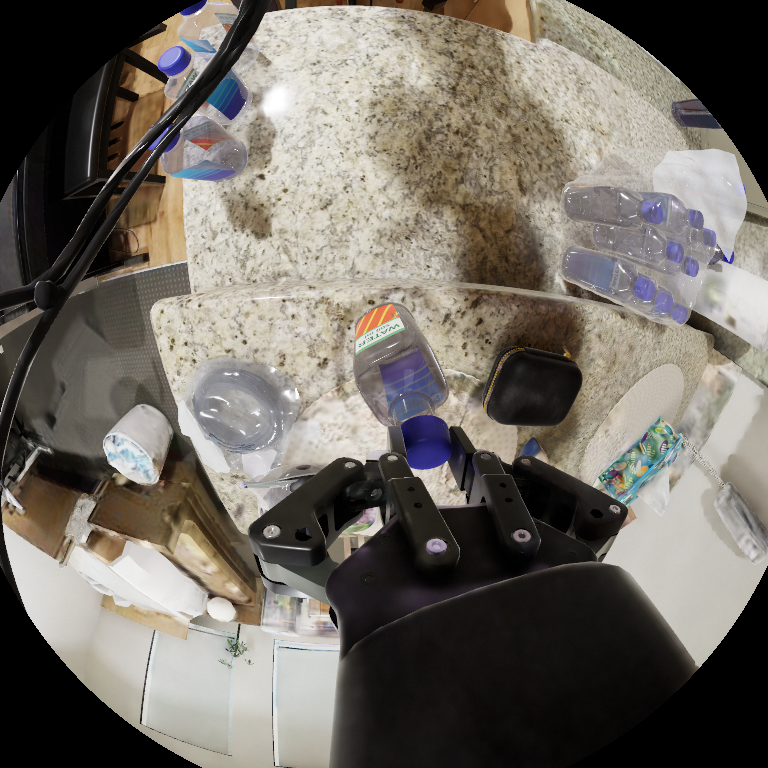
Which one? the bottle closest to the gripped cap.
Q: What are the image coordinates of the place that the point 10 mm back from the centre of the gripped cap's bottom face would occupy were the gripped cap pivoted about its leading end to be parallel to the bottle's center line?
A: (426, 443)
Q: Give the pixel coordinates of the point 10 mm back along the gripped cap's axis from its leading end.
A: (424, 445)
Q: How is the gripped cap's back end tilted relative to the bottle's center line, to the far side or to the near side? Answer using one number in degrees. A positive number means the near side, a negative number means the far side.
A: -6
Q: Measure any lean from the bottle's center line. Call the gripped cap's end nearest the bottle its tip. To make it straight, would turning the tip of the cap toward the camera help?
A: No
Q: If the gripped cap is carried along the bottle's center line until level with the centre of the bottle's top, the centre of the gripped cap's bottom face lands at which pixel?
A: (420, 424)
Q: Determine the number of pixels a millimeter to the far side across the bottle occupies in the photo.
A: 1.2
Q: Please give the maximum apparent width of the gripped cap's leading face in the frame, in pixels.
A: 52
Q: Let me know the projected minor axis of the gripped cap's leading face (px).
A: 33
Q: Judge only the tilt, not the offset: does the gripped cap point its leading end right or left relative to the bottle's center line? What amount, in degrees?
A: 8° right
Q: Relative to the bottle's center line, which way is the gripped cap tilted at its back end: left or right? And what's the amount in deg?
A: 8° left
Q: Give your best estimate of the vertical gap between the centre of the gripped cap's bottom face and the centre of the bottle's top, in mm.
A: 8
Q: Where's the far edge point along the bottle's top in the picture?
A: (420, 440)
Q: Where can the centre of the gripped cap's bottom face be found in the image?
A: (422, 432)
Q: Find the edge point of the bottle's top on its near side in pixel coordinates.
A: (411, 410)
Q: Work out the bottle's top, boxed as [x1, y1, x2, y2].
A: [395, 409, 436, 441]
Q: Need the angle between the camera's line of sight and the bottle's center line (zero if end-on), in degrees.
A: 41
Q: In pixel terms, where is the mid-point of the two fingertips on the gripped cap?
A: (422, 441)
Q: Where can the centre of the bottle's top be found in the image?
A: (416, 426)
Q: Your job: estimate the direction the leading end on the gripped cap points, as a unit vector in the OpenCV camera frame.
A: [-0.01, -0.63, 0.77]
